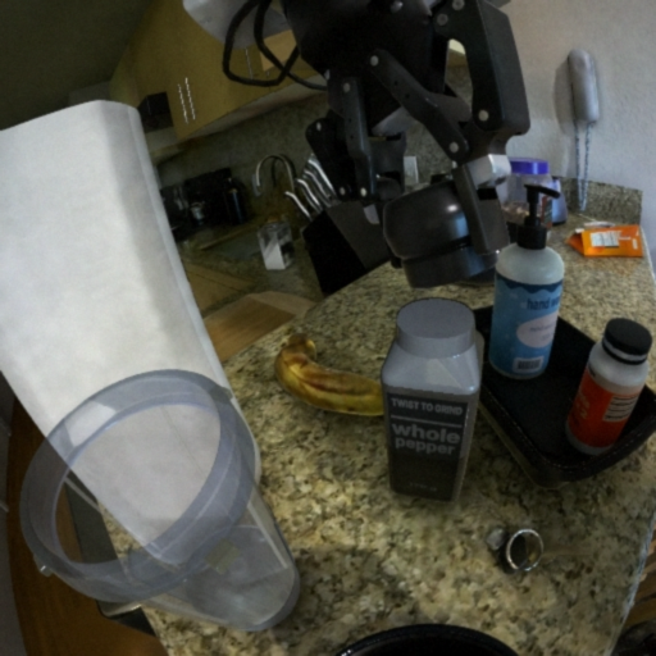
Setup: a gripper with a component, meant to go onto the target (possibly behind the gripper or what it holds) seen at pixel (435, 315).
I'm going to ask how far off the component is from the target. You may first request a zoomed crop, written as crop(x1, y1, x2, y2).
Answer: crop(300, 100, 540, 340)
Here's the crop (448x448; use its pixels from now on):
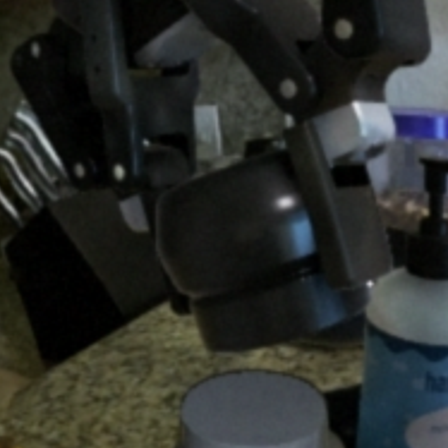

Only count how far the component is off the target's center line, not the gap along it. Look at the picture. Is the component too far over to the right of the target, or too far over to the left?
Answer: right

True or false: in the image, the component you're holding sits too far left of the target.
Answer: False

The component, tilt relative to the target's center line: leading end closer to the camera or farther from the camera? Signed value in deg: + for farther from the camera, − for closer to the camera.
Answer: -12

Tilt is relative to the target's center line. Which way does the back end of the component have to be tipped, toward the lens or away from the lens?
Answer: Toward the lens

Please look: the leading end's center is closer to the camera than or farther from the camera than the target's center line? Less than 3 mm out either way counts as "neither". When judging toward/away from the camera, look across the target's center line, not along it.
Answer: farther

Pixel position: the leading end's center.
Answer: (288, 321)

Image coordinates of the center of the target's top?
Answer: (253, 403)

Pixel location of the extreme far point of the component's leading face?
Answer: (290, 304)

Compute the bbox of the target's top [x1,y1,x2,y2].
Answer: [179, 368, 327, 446]

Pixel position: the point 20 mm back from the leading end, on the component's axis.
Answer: (264, 249)

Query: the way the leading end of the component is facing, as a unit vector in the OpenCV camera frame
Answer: [0.37, 0.90, 0.23]

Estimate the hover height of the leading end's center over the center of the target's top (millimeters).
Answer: 22.5

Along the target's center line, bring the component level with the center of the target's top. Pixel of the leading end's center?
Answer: (287, 395)

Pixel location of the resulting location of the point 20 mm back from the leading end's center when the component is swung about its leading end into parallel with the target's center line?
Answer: (286, 249)

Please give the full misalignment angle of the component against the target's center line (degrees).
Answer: 20
